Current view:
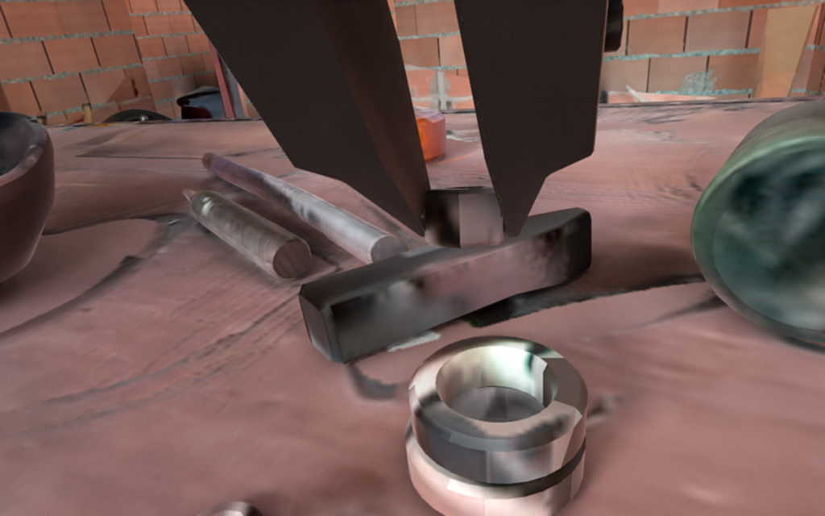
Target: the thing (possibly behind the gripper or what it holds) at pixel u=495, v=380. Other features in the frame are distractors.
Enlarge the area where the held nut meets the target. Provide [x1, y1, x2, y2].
[270, 120, 660, 510]
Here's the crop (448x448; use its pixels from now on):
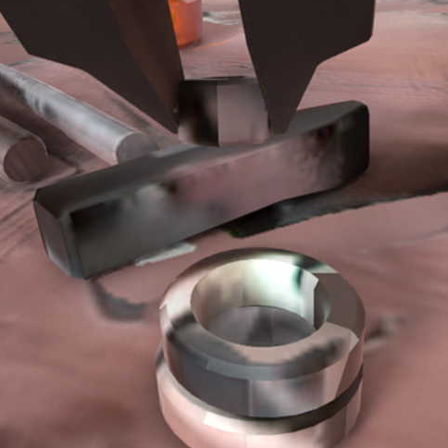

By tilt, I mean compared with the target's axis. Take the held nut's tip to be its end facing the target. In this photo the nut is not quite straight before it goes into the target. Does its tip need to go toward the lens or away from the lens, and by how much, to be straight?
Away from the lens, 15°

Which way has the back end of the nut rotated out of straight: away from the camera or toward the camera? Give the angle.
Away from the camera, 15°

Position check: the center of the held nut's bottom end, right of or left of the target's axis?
Left

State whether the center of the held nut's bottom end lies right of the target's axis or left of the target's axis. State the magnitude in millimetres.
Left, 5 mm

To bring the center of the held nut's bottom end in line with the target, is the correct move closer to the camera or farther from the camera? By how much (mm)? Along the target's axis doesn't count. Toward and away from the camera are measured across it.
Farther, 3 mm

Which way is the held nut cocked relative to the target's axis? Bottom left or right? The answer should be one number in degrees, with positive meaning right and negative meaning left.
-1
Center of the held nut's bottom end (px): (226, 140)
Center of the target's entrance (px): (259, 299)
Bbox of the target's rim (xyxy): [192, 260, 329, 346]
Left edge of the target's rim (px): (192, 300)
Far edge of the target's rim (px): (256, 260)
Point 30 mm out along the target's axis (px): (254, 153)
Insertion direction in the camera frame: [0.09, 0.91, 0.41]
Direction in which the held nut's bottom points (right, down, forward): [0.04, 0.98, 0.17]
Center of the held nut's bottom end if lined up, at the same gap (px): (253, 131)
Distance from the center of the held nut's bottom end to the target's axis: 5 mm
